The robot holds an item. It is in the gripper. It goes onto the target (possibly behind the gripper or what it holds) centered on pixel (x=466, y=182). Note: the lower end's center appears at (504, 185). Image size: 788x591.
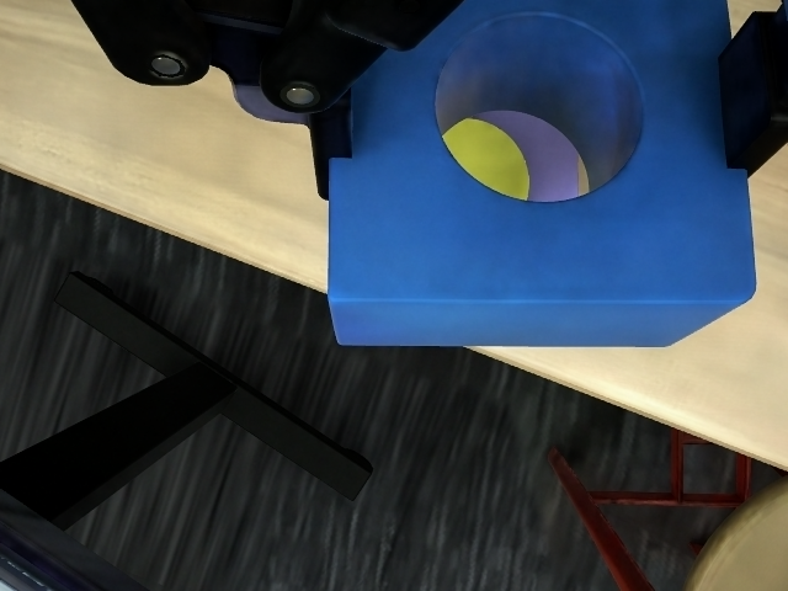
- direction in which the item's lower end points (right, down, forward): [-0.03, 0.25, 0.97]
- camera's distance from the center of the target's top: 23.5 cm
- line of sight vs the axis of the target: 3°
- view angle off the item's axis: 25°

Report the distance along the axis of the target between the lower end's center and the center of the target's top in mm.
Unclear from nearly end-on: roughly 42 to 67 mm. A side view would settle it.
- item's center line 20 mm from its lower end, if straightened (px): (508, 180)
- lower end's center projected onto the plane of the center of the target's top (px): (497, 193)

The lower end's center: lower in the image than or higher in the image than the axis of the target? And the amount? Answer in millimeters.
lower, 3.4 mm

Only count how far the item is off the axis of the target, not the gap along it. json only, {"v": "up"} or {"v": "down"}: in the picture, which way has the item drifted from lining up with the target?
{"v": "down"}

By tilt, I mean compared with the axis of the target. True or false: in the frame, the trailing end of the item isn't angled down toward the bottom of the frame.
True

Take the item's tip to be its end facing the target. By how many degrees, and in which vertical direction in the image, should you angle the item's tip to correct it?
20° up
